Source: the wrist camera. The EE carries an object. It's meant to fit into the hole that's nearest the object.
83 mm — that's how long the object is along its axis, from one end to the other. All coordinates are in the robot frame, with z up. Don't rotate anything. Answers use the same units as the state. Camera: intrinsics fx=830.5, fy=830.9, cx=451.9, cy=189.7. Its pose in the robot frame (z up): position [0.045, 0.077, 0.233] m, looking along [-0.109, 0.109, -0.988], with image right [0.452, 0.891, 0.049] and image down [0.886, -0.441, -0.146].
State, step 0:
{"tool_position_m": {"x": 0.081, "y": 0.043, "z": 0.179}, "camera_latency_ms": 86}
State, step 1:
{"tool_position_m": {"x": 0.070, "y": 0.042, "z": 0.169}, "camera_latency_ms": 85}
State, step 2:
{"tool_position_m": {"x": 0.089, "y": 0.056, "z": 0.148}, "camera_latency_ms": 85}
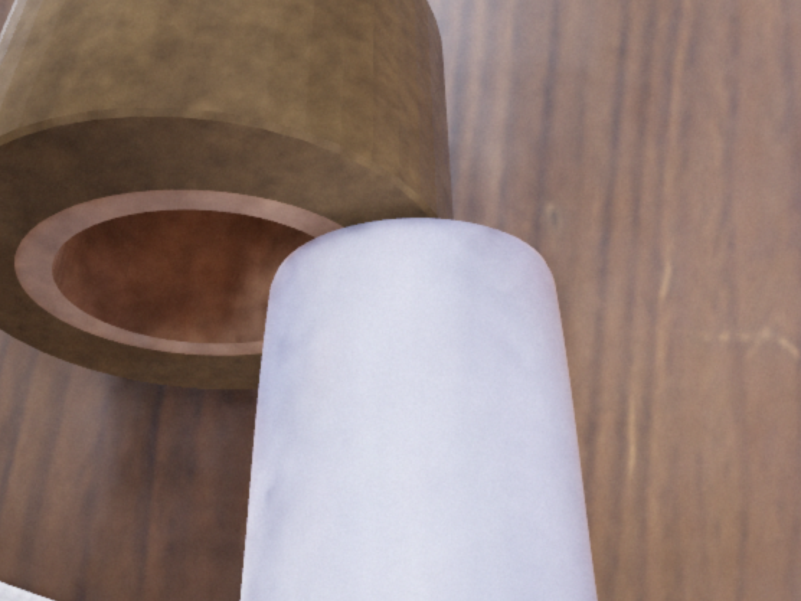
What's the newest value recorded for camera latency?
85 ms
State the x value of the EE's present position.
0.089
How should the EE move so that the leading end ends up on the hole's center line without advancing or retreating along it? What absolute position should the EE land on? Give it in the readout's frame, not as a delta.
{"x": 0.078, "y": 0.033, "z": 0.149}
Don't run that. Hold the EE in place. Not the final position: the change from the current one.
{"x": 0.000, "y": 0.000, "z": 0.000}
